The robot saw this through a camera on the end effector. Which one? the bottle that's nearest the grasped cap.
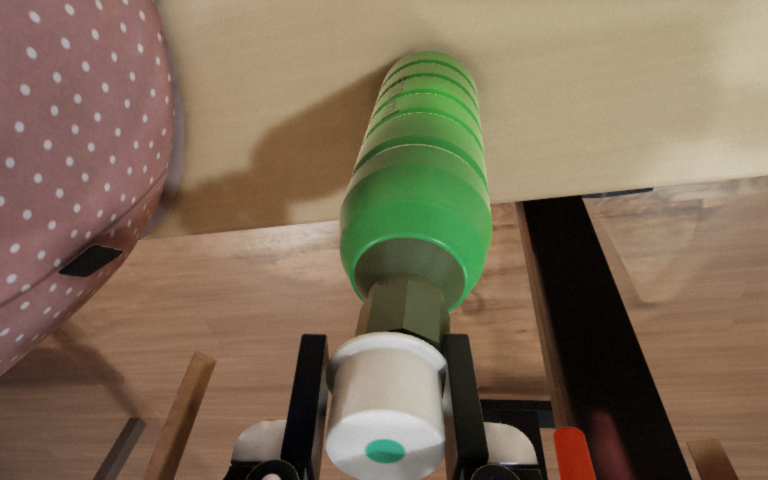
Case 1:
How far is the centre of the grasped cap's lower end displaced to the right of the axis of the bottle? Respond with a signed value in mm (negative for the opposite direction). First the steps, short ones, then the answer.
Leading end at (388, 376), bottle at (400, 360)
Gap along the axis ≈ 5.6 mm
Pushed straight on, it lands at (390, 360)
Its miss has a component of 9.7 px left
Scale that way ≈ 3.37 px/mm
Offset = 9.7 / 3.37 = 2.9 mm
So: -2.9
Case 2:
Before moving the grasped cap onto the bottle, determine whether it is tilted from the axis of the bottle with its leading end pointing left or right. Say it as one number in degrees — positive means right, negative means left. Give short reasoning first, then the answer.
Leading end at (388, 376)
20 mm back along its center line: (385, 438)
If it were straight, that would be at (379, 443)
The difference has a component of 5.4 px right
At about 3.95 px/mm, that's 5.4 / 3.95 = 1.4 mm
Its tail end leans asin(1.4 / 20) = 4° that way, so its leading end points left
So: -4
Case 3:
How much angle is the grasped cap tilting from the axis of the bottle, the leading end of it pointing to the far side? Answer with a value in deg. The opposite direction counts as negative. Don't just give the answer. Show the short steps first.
If it were straight, the grasped cap would be seen about 55° from end-on
It's seen about 49° from end-on
Its tail end leans 55 - 49 = 6° to the near side, so its leading end points to the far side
So: +6
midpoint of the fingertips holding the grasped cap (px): (385, 351)
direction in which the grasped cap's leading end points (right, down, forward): [0.05, -0.54, 0.84]
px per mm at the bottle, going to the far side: 2.1
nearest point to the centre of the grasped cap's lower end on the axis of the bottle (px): (398, 376)
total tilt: 7°
